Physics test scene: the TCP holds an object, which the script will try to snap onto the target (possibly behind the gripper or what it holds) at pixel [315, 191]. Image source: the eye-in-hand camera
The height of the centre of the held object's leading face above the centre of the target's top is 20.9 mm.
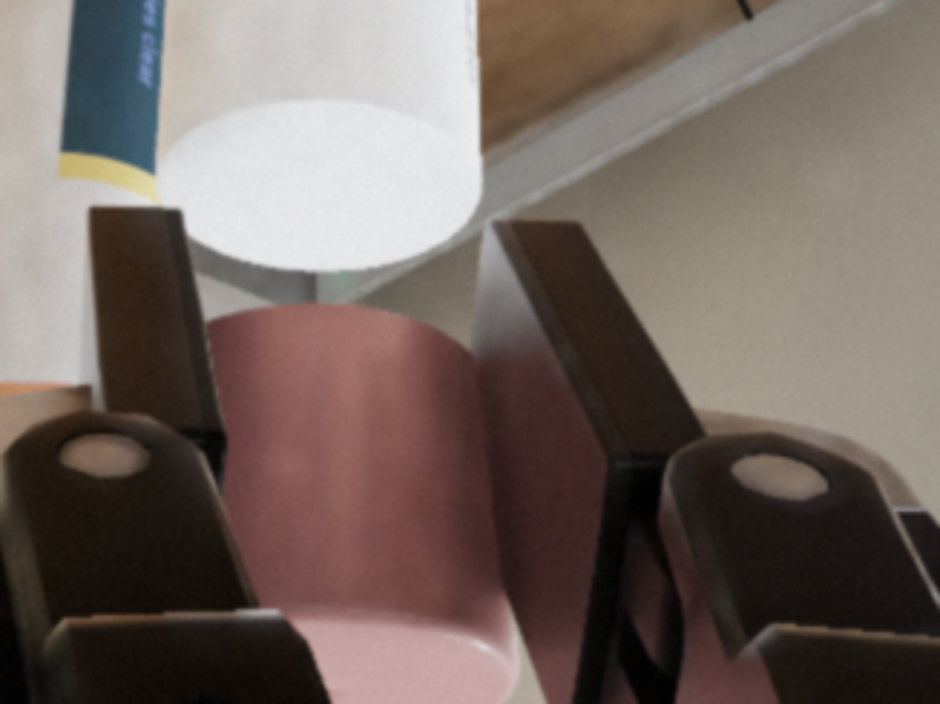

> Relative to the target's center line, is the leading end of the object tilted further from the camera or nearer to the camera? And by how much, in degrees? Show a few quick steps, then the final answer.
If it were straight, the object would be seen about 63° from end-on
It's seen about 59° from end-on
Its back end leans 63 - 59 = 4° nearer to the camera, so its leading end points further from the camera
Final answer: Further, 4 deg
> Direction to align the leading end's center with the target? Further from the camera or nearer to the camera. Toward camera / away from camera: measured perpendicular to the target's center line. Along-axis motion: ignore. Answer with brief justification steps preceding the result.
Leading end at [308, 400], target at [315, 191]
Gap along the axis ≈ 20.9 mm
Pushed straight on, it lands at [312, 173]
Its miss has a component of 17.9 px nearer to the camera
Scale that way ≈ 6.46 px/mm
Offset = 17.9 / 6.46 = 2.8 mm
Final answer: Further
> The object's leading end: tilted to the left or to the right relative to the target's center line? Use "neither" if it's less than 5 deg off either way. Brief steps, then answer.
Leading end at [308, 400]
20 mm back along its center line: [317, 637]
If it were straight, that would be at [304, 645]
The difference has a component of 12.8 px to the right
At about 14.0 px/mm, that's 12.8 / 14.0 = 0.9 mm
Its back end leans asin(0.9 / 20) = 3° that way, so its leading end points to the left
Final answer: neither
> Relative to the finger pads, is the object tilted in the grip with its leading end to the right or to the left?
Right
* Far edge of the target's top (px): [314, 272]
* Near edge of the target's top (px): [317, 99]
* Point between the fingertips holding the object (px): [318, 329]
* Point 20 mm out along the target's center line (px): [312, 405]
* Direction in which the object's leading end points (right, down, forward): [0.07, -0.79, 0.61]
